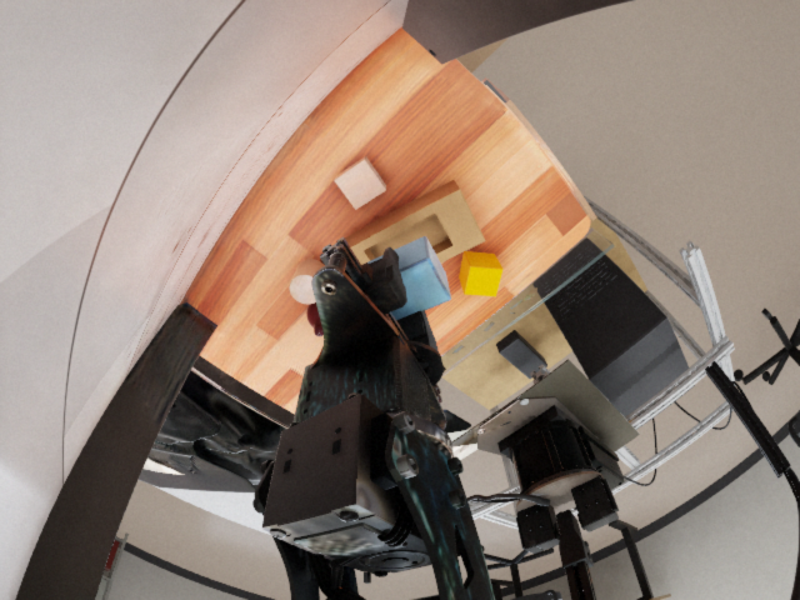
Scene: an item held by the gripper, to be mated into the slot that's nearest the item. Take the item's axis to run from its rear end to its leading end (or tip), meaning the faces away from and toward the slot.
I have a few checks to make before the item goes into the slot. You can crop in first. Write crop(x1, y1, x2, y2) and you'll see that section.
crop(250, 140, 480, 370)
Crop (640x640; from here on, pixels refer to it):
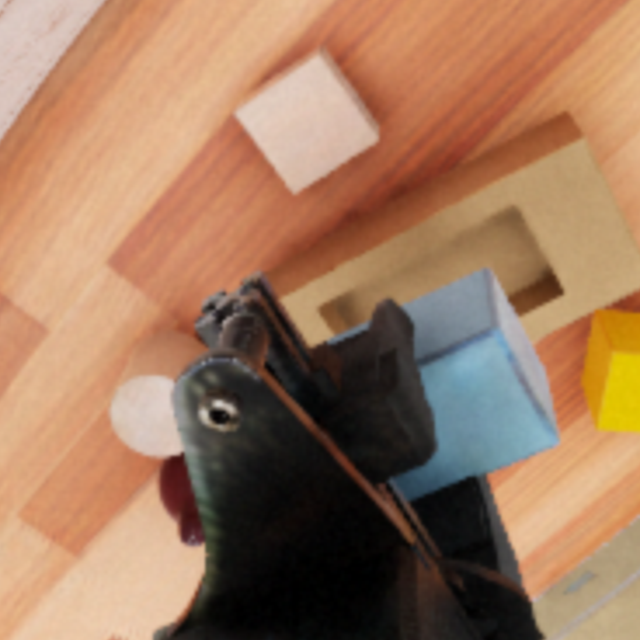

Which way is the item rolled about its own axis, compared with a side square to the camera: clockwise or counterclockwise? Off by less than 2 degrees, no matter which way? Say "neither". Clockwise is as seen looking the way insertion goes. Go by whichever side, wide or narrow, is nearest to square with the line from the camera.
counterclockwise

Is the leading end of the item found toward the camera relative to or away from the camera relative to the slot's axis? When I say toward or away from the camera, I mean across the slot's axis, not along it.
toward

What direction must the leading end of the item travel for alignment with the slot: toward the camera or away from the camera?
away

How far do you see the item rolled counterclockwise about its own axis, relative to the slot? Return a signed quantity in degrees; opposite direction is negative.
-2

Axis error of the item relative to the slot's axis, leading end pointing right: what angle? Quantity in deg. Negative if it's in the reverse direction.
+2

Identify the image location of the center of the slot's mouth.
(441, 300)

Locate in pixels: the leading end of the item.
(389, 376)

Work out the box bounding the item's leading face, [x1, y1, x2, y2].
[233, 262, 546, 478]

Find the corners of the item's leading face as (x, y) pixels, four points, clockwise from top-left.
(233, 382), (490, 262), (546, 372), (299, 478)

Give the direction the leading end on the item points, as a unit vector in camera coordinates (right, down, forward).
[0.00, -0.55, 0.84]

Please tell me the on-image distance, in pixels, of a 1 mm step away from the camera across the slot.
3.2

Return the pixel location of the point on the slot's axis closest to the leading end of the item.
(457, 440)

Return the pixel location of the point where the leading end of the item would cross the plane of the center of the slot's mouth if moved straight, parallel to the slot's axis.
(388, 248)
